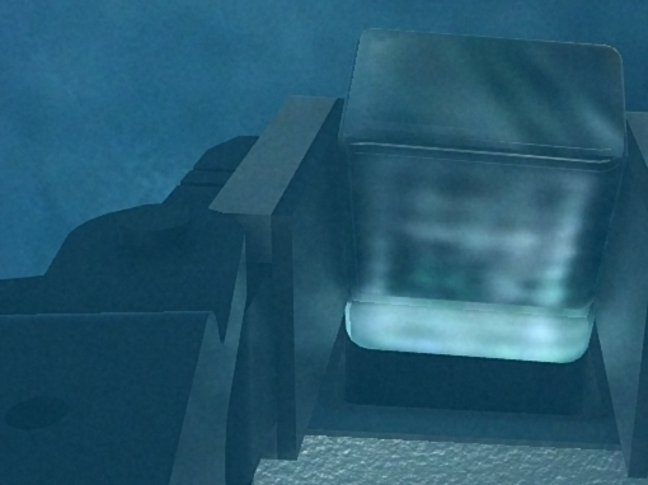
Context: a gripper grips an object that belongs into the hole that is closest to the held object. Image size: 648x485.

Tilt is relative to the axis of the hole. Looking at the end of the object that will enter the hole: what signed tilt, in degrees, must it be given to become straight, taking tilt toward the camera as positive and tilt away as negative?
29°

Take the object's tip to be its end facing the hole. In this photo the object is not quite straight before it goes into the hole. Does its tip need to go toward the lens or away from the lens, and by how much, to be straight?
Toward the lens, 29°

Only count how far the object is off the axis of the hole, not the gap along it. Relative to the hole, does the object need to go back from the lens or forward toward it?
Back from the lens, 4.2 mm.

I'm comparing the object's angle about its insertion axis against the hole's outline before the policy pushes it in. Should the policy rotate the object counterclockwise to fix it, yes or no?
Yes.

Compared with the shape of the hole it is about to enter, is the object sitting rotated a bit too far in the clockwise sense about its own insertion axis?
Yes

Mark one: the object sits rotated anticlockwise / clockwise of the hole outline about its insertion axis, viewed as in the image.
clockwise
